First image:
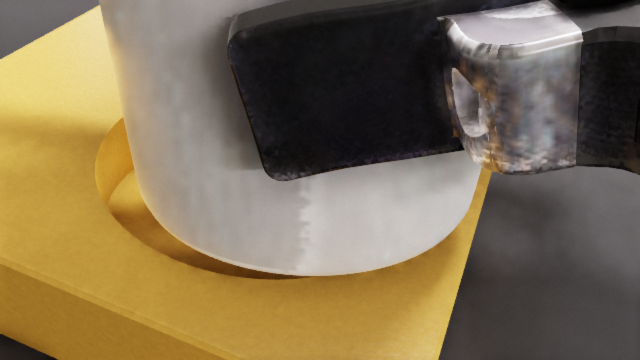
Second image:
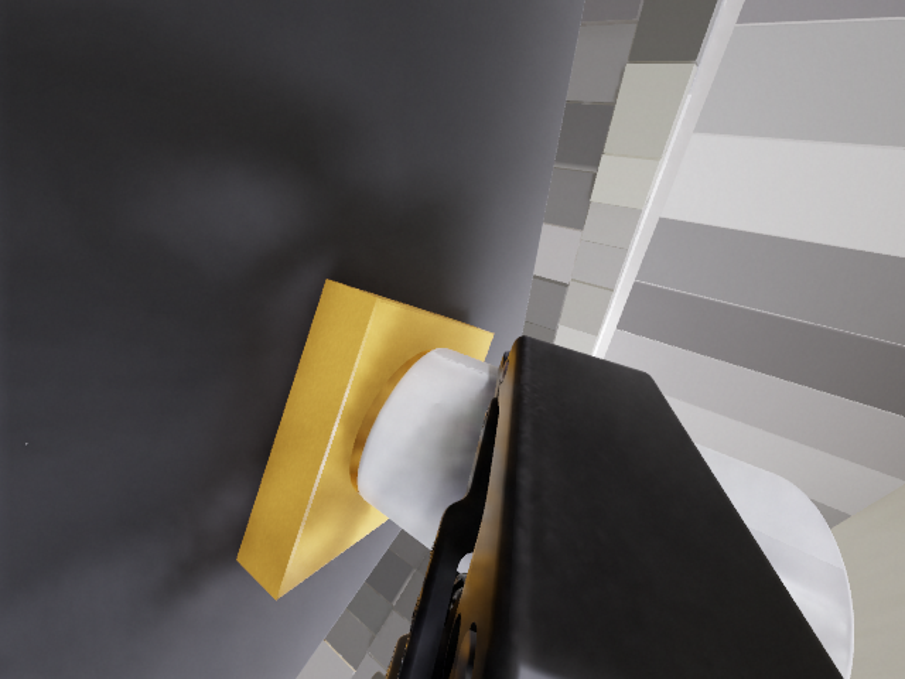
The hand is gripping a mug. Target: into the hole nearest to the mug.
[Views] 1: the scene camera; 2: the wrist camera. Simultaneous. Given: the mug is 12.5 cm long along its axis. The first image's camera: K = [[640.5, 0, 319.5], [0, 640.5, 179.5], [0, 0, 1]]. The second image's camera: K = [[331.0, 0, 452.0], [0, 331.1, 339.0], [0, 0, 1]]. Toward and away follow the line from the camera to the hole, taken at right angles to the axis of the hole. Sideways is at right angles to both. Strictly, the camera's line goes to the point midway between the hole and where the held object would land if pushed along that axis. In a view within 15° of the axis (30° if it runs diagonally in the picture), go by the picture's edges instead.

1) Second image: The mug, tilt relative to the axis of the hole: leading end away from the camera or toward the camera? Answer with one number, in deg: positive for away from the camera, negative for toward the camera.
-7

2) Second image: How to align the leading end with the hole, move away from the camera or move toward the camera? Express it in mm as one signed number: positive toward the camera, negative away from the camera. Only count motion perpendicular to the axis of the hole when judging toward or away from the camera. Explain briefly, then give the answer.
The second image: leading end at [409, 418], hole at [409, 421]
The first image: leading end at [306, 174], hole at [262, 163]
Let g be the gap along the axis, d the offset away from the second image's camera, and s the offset downward in the second image
s ≈ -0.9 mm
In the second image it looks -0.4 mm out along the axis: 0.91 g + 0.42 d = -0.4
In the first image it looks 9.8 mm across the axis (right is positive): -0.73 d + 0.68 s = 9.8
Solving: g = 6.1 mm, d = -14.3 mm
So: -14.3

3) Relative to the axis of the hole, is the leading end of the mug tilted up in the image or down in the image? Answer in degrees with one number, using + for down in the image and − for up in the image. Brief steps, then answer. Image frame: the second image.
Leading end at [409, 418]
30 mm back along its center line: [470, 451]
If it were straight, that would be at [469, 451]
The difference has a component of 0.0 px down in the image
At about 2.56 px/mm, that's 0.0 / 2.56 = 0.0 mm
Its tail end leans asin(0.0 / 30) = 0° that way
So: 0
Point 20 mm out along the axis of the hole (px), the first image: [269, 90]
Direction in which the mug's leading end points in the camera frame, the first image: [-0.04, 0.83, 0.56]
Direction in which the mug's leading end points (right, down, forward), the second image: [-0.88, -0.38, 0.29]
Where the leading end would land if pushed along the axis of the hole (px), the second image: [398, 412]
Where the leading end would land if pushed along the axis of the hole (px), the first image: [303, 195]
